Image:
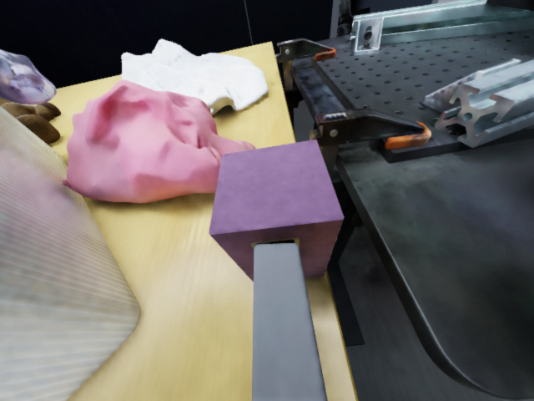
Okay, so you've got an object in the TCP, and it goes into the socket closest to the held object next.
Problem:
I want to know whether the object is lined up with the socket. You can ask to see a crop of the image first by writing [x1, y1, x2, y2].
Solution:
[150, 111, 440, 401]
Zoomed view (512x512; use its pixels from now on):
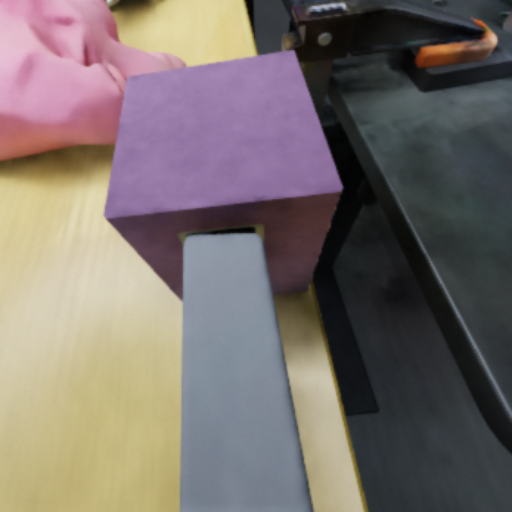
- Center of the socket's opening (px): [222, 237]
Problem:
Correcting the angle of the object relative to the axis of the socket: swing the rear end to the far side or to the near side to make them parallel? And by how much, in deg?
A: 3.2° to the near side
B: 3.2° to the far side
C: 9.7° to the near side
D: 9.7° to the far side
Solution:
D
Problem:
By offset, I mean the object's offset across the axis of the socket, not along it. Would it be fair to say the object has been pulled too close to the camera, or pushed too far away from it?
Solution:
pulled
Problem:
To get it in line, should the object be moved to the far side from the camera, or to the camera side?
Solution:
To the far side from the camera, 11.2 mm.
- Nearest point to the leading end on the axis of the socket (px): [223, 259]
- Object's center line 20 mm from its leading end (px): [230, 343]
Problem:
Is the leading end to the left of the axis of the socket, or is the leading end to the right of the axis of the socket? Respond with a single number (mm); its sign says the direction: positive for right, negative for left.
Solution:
0.0
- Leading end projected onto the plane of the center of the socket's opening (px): [220, 217]
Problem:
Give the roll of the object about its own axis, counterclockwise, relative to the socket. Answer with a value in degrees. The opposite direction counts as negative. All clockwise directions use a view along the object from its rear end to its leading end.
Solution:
-1.7
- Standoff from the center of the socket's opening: 5.6 mm
